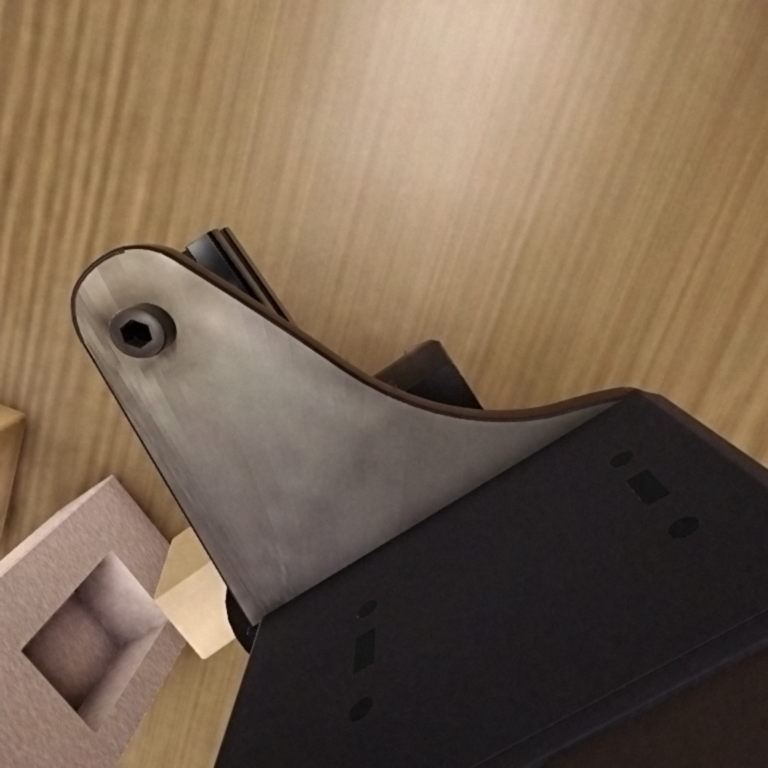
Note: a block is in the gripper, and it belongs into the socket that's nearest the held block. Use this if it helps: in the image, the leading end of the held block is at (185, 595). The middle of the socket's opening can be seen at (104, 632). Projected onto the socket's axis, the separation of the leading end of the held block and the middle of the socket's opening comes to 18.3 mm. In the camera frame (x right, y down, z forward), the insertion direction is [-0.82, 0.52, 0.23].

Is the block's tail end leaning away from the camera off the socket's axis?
Yes
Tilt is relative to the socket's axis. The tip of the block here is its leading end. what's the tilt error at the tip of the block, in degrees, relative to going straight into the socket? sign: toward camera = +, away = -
+16°
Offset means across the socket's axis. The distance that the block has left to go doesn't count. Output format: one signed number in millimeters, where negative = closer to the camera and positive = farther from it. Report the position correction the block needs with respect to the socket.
-2.6
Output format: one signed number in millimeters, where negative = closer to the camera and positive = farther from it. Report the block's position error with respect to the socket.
2.6
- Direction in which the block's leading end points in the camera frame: [-0.82, 0.57, -0.04]
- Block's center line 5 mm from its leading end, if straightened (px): (205, 583)
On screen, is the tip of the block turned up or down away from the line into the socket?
down
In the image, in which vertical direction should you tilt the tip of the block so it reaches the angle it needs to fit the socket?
Up
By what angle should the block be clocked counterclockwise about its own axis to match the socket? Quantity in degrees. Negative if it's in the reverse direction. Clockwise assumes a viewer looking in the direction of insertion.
-3
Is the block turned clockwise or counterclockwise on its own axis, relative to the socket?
Counterclockwise
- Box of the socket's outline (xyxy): [20, 549, 169, 734]
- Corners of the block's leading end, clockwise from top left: (171, 538), (213, 589), (202, 662), (151, 602)
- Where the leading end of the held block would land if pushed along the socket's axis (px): (117, 636)
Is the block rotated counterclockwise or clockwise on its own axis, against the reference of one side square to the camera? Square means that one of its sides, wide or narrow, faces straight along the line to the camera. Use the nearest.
Counterclockwise
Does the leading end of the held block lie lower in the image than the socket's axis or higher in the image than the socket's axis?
Lower
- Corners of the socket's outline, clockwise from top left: (111, 549), (169, 618), (95, 734), (20, 650)
